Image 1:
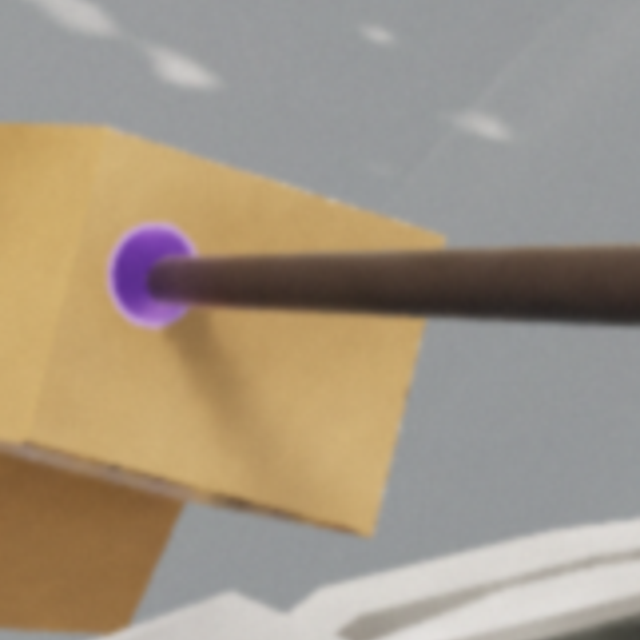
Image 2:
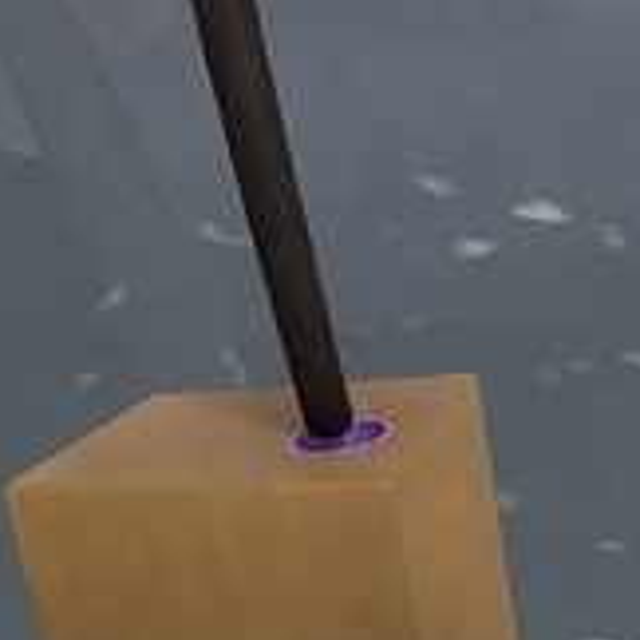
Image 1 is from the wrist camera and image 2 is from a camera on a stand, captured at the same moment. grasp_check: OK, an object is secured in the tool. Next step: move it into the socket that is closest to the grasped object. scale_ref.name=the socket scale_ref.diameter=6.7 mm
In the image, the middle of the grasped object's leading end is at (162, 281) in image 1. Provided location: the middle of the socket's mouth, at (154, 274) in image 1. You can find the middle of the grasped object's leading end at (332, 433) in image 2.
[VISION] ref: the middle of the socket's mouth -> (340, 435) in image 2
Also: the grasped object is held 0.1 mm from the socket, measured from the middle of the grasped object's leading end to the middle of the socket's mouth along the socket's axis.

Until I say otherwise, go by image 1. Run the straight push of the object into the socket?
No. Tilt the object's rear end 3° toward the bottom of the picture and 4° to the near side, pivoting on its leading end. Then slide it straight in.
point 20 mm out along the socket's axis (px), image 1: (295, 288)
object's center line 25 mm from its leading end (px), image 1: (363, 282)
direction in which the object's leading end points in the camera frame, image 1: [-0.58, 0.02, 0.82]
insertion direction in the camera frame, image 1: [-0.52, -0.02, 0.85]
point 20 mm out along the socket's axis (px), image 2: (290, 158)
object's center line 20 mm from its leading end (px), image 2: (262, 162)
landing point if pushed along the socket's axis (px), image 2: (332, 434)
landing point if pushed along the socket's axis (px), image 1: (161, 281)
